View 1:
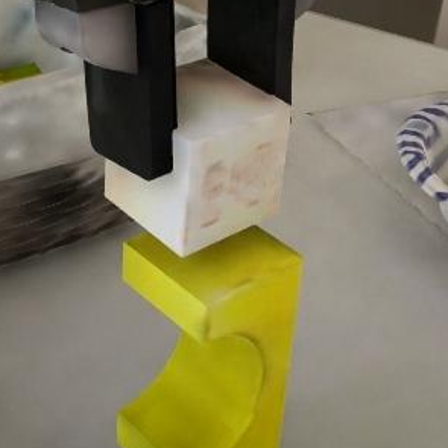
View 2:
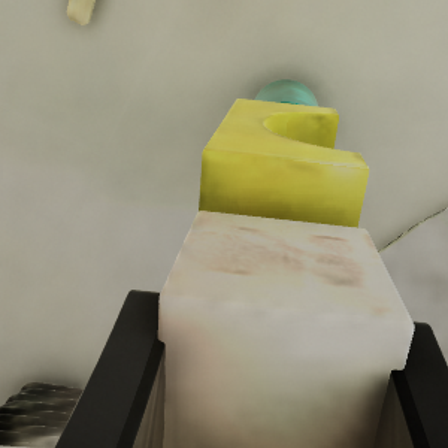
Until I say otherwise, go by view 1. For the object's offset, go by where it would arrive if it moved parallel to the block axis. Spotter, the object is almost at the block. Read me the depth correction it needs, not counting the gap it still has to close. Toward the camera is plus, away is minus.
+5.5 mm

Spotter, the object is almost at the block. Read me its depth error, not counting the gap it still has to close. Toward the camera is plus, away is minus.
-5.5 mm

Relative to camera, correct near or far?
Near

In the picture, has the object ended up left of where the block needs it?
Yes

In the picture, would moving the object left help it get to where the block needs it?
No

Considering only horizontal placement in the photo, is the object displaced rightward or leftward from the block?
It's displaced leftward.

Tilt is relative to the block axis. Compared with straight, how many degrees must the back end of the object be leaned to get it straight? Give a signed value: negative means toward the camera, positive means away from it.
+3°
